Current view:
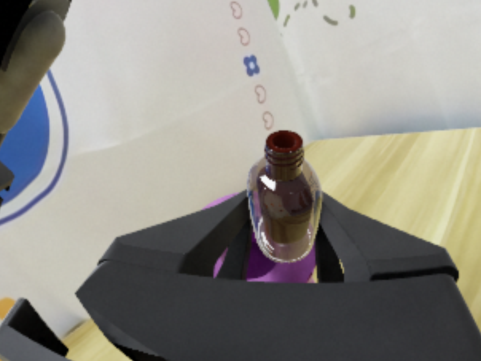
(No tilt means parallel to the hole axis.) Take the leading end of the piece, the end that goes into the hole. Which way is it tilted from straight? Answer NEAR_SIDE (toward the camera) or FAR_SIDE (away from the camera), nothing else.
NEAR_SIDE
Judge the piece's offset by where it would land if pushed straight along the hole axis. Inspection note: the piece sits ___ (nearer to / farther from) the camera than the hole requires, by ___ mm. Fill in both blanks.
Nearer to, 2.7 mm
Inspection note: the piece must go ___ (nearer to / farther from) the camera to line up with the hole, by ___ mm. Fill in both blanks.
Farther from, 2.7 mm
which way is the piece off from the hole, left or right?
right
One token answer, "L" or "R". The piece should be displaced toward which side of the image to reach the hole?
L
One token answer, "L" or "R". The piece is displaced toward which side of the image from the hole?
R
